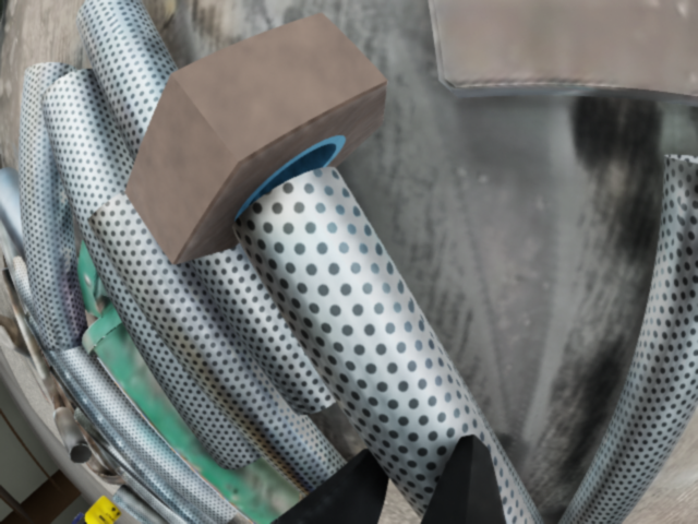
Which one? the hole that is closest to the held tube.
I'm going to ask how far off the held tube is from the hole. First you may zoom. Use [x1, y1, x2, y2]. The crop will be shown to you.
[110, 80, 540, 510]
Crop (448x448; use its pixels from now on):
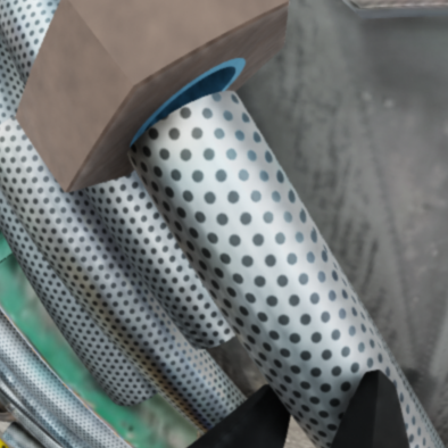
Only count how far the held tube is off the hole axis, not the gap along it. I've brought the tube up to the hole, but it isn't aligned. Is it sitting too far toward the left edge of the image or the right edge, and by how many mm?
The left edge, 4.6 mm
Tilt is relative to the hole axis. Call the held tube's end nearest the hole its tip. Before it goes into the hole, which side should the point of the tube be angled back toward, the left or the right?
It should be angled back toward the left.
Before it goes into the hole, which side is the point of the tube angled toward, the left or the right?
It's angled toward the right.
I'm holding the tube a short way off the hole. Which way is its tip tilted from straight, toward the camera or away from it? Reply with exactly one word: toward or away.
away
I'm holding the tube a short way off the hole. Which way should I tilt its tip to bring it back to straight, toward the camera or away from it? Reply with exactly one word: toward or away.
toward
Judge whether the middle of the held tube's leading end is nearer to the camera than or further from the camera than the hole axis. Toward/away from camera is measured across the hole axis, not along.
Nearer
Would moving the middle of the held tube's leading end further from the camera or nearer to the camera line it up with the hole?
Further
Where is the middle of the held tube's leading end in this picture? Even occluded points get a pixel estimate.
(182, 126)
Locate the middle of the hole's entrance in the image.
(188, 106)
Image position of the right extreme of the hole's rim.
(235, 70)
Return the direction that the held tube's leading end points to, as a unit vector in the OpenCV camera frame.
[-0.51, -0.86, 0.00]
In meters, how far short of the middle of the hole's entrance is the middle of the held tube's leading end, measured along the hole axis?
0.0046 m
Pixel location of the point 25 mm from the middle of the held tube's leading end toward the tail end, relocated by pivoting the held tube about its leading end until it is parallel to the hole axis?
(242, 201)
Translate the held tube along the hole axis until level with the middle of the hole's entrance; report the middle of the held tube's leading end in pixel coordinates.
(172, 113)
